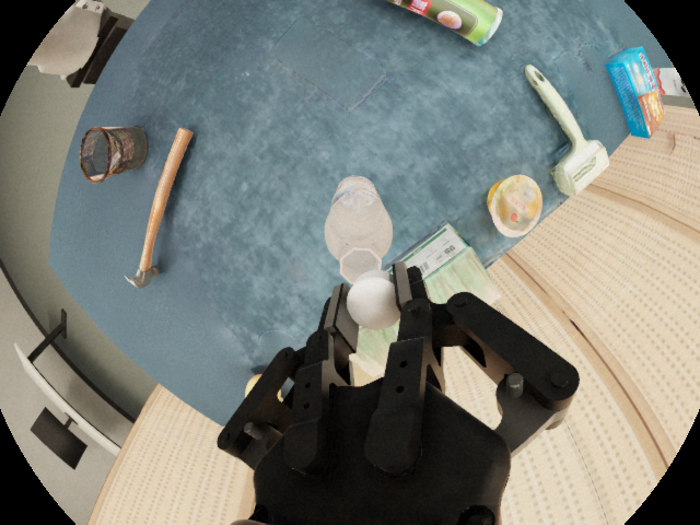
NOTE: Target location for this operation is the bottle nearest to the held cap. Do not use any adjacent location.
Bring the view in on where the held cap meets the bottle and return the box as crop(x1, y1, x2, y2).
crop(320, 230, 430, 340)
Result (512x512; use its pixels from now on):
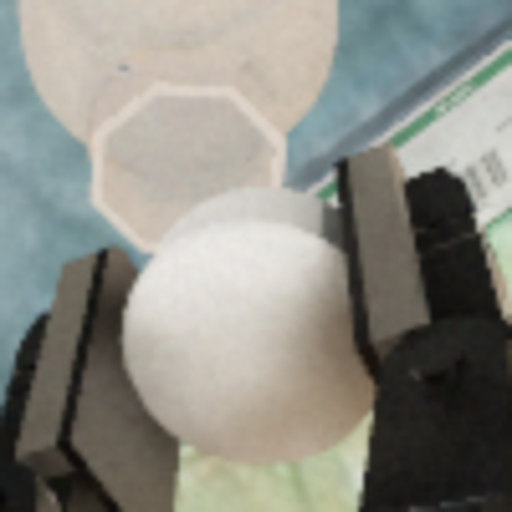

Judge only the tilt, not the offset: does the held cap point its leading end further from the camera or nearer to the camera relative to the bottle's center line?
further

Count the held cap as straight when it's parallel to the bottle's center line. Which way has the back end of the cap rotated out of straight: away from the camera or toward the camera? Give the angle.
Toward the camera, 12°

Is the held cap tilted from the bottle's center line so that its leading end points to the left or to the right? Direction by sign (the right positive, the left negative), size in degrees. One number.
10

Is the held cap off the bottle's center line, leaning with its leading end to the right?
yes

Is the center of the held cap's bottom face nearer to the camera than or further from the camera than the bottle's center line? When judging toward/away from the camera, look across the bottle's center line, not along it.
further

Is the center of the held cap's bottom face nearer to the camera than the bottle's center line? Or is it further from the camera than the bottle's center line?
further

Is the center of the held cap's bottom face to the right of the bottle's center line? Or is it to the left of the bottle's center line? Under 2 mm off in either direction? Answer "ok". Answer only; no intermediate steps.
right

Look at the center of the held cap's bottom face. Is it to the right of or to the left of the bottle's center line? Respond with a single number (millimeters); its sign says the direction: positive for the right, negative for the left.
8.0

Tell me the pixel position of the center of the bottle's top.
(187, 172)

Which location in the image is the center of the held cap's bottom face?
(268, 305)

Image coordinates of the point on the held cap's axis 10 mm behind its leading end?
(257, 337)

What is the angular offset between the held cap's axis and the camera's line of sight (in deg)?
23

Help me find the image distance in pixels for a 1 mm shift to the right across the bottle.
8.2

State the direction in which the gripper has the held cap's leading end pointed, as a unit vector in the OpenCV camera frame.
[0.22, -0.25, 0.94]

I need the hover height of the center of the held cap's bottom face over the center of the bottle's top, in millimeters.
8.1

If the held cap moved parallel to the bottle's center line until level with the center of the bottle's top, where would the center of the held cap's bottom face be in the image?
(263, 271)

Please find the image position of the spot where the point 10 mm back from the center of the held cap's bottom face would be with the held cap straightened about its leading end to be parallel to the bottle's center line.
(275, 352)
